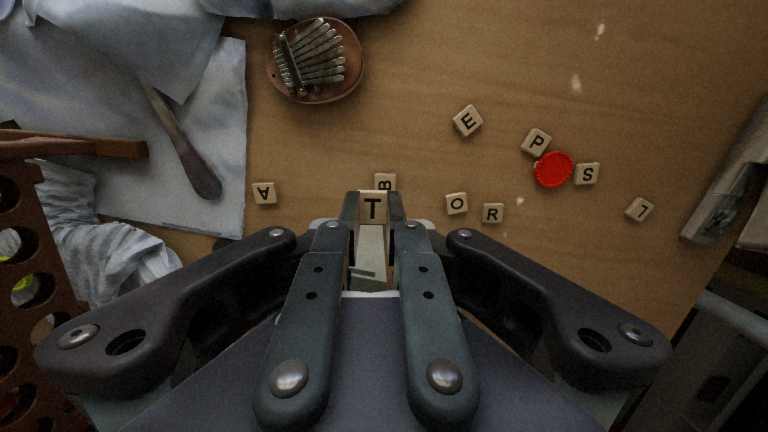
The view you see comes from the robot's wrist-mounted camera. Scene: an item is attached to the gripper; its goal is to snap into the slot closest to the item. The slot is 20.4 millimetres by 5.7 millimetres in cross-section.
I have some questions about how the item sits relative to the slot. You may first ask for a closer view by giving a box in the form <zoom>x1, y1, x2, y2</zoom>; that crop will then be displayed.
<zoom>290, 160, 450, 320</zoom>
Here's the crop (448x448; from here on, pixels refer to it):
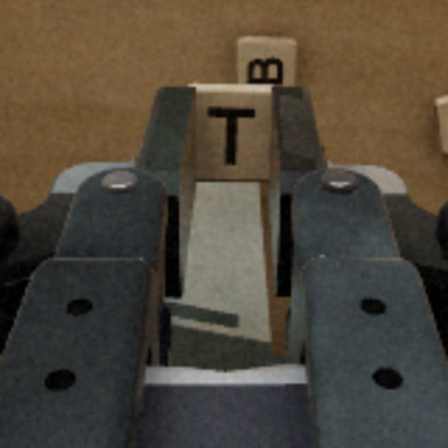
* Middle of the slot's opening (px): (194, 313)
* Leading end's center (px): (231, 180)
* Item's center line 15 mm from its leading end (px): (233, 105)
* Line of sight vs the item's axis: 72 deg
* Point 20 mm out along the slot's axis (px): (214, 233)
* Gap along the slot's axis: 35 mm
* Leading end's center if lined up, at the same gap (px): (229, 168)
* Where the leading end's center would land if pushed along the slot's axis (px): (195, 329)
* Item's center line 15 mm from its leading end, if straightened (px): (249, 109)
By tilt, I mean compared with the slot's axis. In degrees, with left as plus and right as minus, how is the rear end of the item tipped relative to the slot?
+12°
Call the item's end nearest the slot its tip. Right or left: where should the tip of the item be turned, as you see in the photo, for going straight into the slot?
left
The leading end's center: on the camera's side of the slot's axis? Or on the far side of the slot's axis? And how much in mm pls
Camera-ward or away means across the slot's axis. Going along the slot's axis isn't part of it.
Camera's side, 6 mm
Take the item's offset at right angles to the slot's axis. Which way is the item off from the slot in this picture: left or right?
right
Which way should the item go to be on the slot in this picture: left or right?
left
